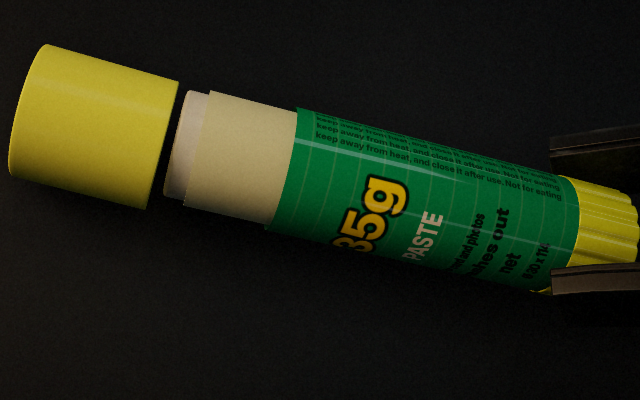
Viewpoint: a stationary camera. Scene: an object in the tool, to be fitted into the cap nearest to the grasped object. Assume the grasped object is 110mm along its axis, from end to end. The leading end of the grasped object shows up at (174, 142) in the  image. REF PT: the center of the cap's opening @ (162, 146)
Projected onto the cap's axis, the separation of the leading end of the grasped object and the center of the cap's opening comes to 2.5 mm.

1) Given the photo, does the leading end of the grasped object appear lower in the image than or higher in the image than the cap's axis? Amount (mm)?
higher, 1.5 mm

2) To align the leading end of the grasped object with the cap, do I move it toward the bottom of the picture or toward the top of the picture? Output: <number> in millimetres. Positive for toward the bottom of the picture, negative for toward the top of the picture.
+1.5

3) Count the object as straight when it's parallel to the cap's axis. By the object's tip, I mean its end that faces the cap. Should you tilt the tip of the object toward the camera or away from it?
toward

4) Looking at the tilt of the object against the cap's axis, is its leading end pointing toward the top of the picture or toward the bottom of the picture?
down

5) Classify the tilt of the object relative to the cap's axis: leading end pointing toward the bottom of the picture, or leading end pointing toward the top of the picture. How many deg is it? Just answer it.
down, 2 degrees

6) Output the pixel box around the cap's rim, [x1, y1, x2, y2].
[146, 87, 177, 204]

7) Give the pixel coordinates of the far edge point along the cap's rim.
(162, 145)

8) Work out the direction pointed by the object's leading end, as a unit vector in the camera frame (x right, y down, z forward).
[-0.96, -0.23, -0.19]

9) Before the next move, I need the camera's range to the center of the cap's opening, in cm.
16.7 cm

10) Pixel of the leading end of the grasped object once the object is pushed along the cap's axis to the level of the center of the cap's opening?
(164, 139)
